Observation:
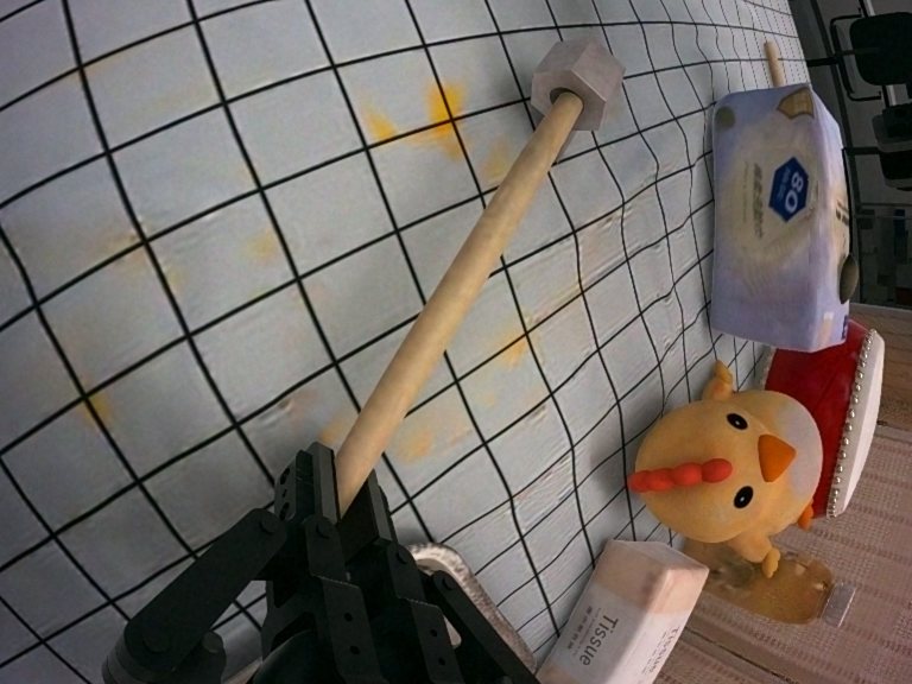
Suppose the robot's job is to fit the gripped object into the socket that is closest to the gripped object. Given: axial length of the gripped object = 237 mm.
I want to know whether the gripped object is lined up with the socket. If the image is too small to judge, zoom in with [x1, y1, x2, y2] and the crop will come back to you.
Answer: [510, 60, 630, 180]
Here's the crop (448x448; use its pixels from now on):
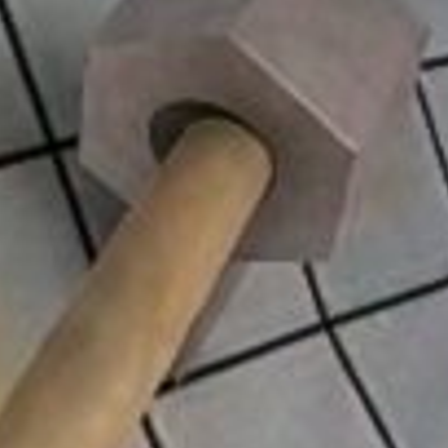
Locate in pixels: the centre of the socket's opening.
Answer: (210, 155)
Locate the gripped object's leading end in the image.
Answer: (230, 149)
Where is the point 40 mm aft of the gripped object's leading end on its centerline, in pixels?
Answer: (92, 372)
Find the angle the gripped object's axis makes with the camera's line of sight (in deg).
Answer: 48°
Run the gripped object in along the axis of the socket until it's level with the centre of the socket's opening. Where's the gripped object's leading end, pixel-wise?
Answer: (231, 149)
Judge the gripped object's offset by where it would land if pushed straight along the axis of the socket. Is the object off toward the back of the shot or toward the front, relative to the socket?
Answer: Toward the front
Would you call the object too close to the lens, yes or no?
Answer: Yes
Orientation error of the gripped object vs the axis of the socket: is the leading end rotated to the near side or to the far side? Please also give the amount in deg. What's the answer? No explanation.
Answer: Near side, 2°
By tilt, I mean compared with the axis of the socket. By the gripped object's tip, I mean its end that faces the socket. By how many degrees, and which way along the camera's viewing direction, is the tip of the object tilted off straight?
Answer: 2° toward the camera
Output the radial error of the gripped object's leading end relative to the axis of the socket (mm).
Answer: 3.4 mm
